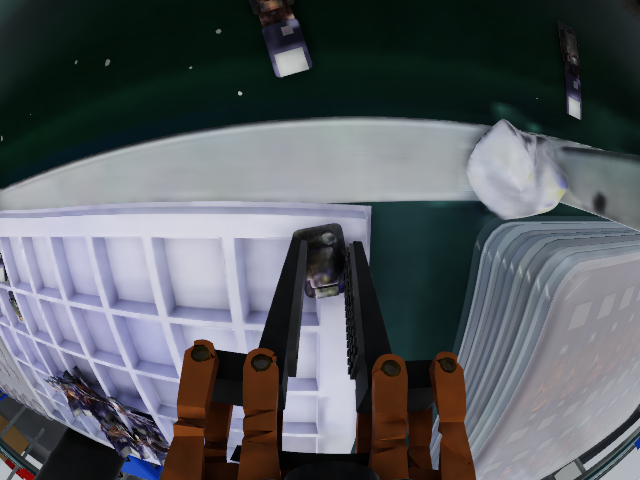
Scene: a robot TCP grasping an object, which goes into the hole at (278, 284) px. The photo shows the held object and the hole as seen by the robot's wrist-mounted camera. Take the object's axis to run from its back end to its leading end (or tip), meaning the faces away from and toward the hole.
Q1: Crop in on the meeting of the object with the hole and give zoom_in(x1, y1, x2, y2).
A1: zoom_in(170, 120, 480, 430)
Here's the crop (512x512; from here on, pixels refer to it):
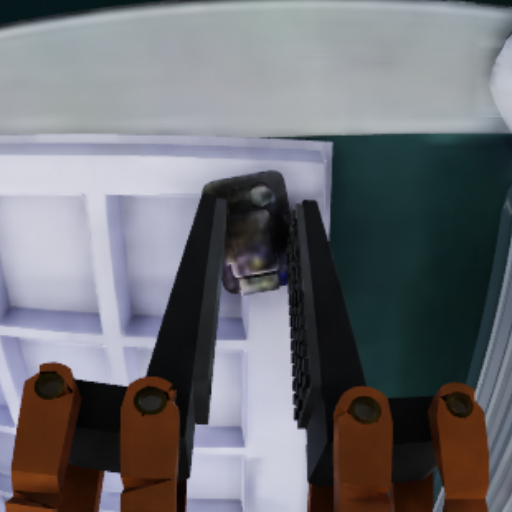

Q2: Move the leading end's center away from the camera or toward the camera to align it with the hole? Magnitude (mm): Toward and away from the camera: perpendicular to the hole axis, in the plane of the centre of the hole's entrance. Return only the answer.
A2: away, 18.4 mm

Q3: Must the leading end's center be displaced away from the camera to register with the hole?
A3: yes

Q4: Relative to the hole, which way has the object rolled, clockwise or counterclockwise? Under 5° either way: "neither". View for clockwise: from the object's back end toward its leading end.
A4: counterclockwise
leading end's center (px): [252, 234]
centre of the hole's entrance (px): [179, 272]
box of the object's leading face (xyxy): [199, 167, 301, 294]
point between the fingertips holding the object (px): [257, 230]
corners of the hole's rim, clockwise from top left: [104, 194], [249, 195], [247, 340], [120, 336]
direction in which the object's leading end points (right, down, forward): [0.00, -0.28, 0.96]
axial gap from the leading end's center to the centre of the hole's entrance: 2.1 mm
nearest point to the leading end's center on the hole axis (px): [178, 275]
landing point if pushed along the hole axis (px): [252, 231]
